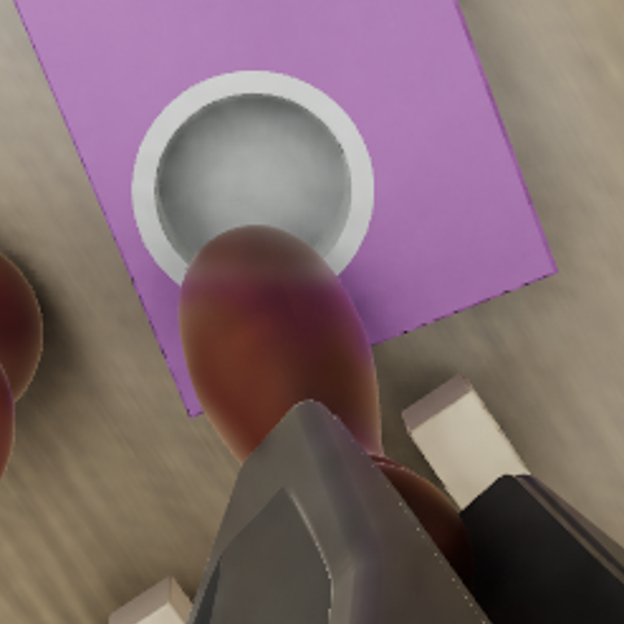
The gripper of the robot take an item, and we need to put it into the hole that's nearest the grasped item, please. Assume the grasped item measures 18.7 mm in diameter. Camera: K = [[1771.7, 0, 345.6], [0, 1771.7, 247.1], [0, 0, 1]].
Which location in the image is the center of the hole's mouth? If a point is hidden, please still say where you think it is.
x=253, y=191
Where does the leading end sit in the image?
x=252, y=291
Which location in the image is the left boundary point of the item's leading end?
x=178, y=295
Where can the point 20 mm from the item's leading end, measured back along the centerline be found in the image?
x=279, y=359
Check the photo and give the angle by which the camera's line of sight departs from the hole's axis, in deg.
9°
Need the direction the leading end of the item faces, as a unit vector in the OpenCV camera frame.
[-0.19, -0.33, 0.92]
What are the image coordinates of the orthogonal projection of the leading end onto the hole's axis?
x=254, y=197
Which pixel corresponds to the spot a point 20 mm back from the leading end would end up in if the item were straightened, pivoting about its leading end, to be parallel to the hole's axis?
x=256, y=330
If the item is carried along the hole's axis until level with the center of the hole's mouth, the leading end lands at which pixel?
x=251, y=283
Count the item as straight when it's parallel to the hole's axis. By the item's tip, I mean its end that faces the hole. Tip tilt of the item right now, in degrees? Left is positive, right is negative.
+7°
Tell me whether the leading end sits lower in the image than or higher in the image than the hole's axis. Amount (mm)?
Lower, 11 mm
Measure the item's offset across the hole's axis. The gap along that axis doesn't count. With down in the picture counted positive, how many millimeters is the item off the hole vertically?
11 mm
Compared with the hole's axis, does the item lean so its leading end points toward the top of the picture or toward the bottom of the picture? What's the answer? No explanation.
Up
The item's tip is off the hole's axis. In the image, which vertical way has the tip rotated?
Up
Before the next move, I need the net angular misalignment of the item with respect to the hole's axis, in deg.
12°
